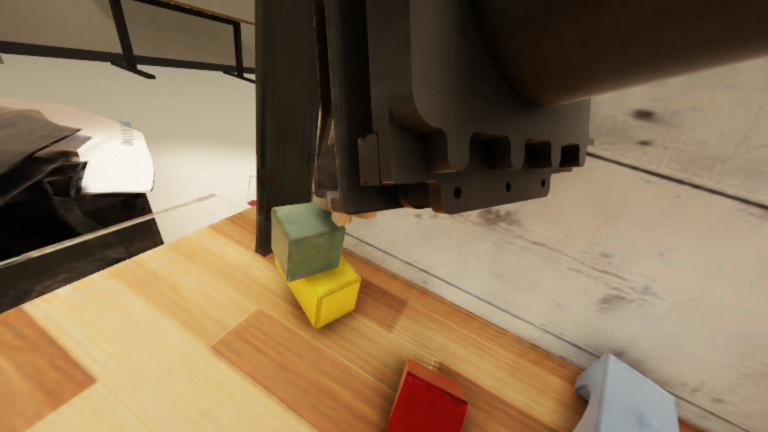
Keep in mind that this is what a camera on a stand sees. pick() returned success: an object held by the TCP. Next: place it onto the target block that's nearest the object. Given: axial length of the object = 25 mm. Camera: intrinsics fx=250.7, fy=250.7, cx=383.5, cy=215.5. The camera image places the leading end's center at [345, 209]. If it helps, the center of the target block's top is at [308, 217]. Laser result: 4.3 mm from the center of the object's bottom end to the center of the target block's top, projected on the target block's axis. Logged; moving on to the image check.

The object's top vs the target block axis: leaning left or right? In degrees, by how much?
0°
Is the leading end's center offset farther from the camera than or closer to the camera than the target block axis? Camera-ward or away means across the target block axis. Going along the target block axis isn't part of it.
farther
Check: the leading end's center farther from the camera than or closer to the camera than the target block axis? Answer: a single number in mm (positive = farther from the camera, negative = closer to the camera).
+5
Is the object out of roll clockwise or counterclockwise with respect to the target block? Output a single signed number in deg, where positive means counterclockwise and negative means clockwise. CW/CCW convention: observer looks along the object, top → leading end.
+5
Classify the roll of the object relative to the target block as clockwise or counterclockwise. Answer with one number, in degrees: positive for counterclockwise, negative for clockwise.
+5
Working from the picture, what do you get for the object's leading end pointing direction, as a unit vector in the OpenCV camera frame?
[-0.22, 0.83, 0.51]
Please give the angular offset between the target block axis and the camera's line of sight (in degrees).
56
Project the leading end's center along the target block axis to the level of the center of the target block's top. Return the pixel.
[344, 216]
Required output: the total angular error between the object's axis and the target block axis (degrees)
0
